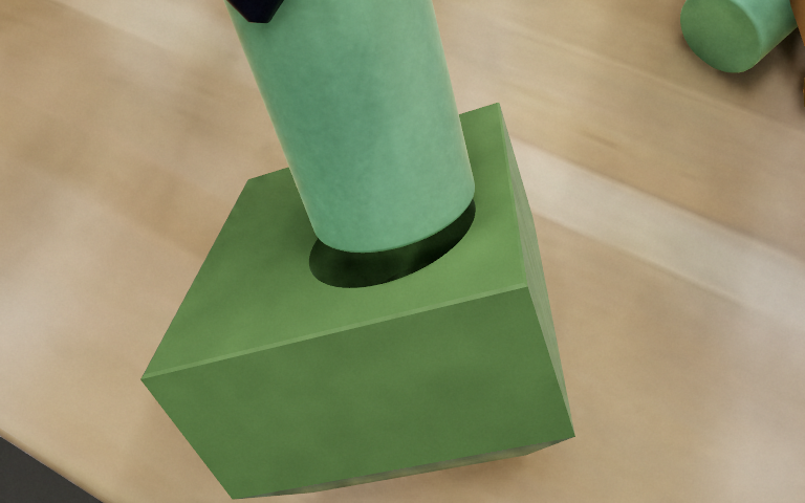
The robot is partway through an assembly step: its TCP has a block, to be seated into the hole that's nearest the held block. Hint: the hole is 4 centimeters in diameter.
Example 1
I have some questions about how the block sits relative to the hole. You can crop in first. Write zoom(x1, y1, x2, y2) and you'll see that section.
zoom(230, 0, 630, 400)
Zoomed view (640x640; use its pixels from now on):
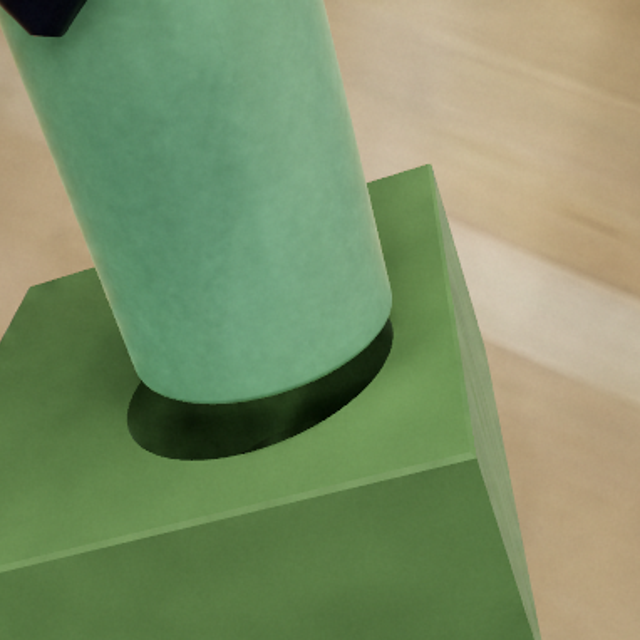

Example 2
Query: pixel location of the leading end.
(262, 330)

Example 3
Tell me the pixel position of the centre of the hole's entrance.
(257, 369)

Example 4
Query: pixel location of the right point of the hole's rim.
(387, 314)

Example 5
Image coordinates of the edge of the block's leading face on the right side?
(387, 287)

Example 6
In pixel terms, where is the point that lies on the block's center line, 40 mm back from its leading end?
(175, 50)

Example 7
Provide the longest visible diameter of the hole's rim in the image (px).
284 px

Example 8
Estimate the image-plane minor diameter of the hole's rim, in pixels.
136 px

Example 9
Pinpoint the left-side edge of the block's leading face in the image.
(136, 373)

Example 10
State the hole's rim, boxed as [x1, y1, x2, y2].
[126, 293, 393, 460]

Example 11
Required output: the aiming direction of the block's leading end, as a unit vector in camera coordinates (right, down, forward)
[0.26, 0.80, 0.53]

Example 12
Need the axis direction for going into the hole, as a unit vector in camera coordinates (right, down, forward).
[0.34, 0.79, 0.51]

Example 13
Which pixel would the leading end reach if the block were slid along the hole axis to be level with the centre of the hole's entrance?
(275, 359)

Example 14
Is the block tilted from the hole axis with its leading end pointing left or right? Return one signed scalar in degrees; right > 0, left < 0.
-4

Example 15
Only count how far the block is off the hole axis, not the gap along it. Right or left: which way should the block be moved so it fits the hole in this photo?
left

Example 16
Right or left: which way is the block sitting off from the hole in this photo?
right

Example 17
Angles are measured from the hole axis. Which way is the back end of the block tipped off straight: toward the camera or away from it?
The back end is tipped toward the camera.

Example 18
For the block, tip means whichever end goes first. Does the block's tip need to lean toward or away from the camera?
It needs to lean toward the camera.

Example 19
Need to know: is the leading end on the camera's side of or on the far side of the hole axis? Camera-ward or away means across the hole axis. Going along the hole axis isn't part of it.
Far side

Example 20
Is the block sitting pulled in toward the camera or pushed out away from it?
Pushed out away from the camera, 0.8 mm.
